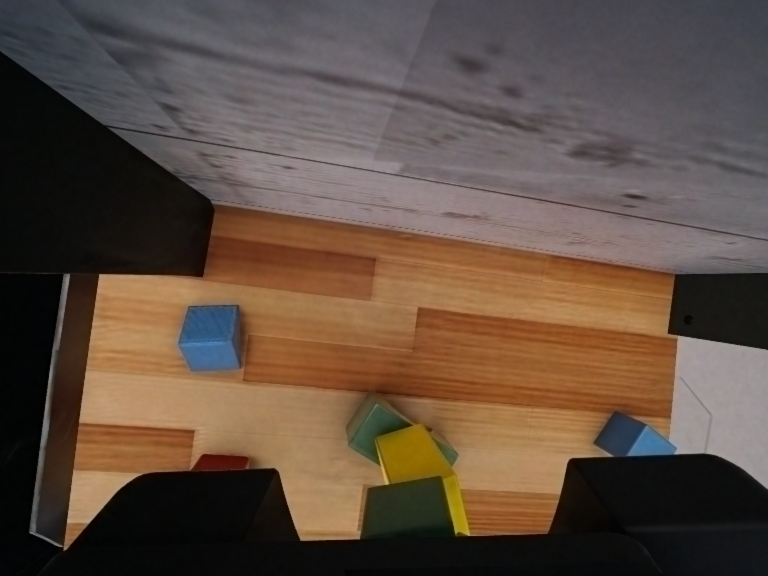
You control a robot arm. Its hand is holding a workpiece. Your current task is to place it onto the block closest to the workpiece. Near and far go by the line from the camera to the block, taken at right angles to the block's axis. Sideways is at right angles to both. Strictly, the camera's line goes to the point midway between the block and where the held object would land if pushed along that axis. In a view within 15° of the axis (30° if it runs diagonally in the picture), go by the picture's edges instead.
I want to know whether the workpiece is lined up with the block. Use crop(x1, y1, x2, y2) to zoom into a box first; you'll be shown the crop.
crop(270, 366, 480, 576)
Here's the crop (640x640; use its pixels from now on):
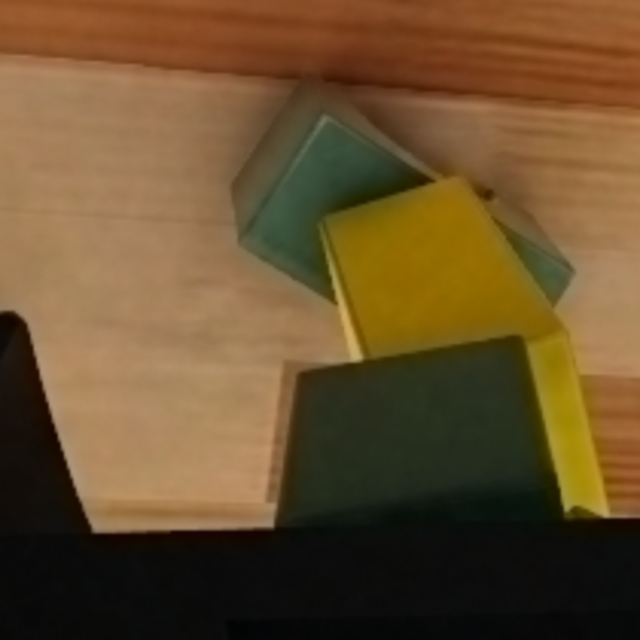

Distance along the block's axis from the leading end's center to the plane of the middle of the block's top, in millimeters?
14.4 mm

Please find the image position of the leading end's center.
[429, 461]

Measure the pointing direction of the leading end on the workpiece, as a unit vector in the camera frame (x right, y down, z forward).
[0.03, -0.02, 1.00]

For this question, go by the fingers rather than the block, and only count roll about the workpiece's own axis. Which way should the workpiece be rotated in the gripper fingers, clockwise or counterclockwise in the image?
Clockwise

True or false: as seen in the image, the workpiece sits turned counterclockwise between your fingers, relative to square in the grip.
True

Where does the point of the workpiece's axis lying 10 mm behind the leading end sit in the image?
[432, 514]

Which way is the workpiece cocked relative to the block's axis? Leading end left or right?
right

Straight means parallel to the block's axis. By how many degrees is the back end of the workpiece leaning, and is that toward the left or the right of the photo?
10°, toward the left.

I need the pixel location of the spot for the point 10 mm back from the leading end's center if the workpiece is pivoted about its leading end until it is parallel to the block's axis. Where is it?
[448, 513]

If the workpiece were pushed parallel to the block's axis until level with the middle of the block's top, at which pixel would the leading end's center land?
[406, 397]

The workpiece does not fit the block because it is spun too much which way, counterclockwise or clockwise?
clockwise

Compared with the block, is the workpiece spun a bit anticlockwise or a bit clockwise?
clockwise

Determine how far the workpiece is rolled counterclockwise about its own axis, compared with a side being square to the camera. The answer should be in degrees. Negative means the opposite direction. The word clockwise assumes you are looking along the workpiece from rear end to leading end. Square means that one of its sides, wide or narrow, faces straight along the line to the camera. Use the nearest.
7

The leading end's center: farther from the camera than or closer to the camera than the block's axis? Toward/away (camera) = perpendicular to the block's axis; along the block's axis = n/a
closer

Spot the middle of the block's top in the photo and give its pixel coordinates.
[495, 457]
